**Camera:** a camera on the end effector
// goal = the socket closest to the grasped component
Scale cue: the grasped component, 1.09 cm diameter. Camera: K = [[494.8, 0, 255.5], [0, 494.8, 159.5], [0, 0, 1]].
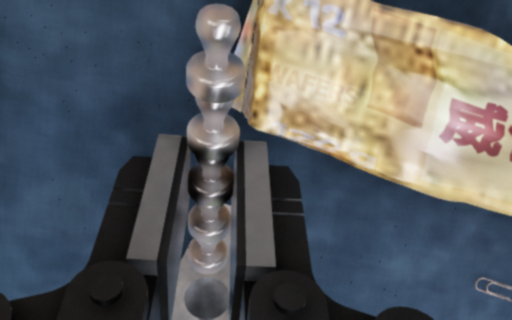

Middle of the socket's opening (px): (207, 297)
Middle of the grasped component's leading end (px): (207, 258)
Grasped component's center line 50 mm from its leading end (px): (213, 133)
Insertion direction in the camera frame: [-0.08, 0.67, 0.74]
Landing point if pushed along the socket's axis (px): (206, 293)
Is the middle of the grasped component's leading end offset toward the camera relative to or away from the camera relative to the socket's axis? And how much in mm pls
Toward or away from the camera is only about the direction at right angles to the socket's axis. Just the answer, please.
Away, 1.6 mm
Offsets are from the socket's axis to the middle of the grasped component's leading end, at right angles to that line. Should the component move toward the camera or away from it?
toward
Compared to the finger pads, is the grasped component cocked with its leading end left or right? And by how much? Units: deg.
0°
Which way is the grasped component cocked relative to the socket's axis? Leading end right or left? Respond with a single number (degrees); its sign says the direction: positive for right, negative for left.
-1
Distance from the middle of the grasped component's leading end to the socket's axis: 1.6 mm
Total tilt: 1°
